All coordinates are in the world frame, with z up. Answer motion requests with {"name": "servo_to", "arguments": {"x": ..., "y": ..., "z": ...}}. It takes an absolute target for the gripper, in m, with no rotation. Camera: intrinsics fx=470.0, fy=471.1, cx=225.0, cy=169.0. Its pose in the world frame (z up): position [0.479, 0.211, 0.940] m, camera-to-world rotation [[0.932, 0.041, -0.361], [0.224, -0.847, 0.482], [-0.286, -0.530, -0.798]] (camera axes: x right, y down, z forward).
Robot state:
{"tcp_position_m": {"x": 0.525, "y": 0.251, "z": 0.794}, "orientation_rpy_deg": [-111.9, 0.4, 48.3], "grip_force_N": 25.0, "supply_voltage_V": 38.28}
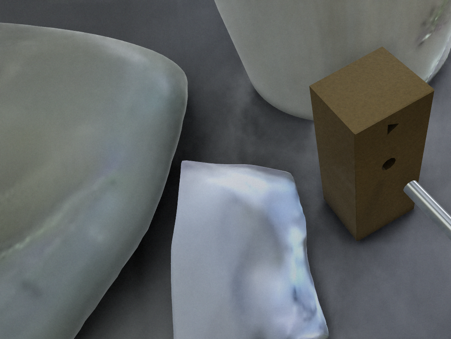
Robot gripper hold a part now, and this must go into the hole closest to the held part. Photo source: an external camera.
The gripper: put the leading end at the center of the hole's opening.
{"name": "servo_to", "arguments": {"x": 0.517, "y": 0.260, "z": 0.794}}
